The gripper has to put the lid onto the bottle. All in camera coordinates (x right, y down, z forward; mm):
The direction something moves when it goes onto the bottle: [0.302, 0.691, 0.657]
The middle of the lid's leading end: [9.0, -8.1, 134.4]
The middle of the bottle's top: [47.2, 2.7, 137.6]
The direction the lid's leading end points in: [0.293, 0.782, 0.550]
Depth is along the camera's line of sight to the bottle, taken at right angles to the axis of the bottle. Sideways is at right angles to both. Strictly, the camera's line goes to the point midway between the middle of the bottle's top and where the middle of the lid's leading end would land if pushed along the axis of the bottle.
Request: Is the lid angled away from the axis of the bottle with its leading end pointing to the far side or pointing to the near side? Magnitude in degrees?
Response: 8° to the near side

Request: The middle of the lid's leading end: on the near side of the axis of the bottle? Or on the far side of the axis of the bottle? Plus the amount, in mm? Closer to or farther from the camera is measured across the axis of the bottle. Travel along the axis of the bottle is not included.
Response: 5.5 mm to the far side

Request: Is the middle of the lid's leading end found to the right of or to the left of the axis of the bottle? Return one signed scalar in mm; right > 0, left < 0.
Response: -33.4
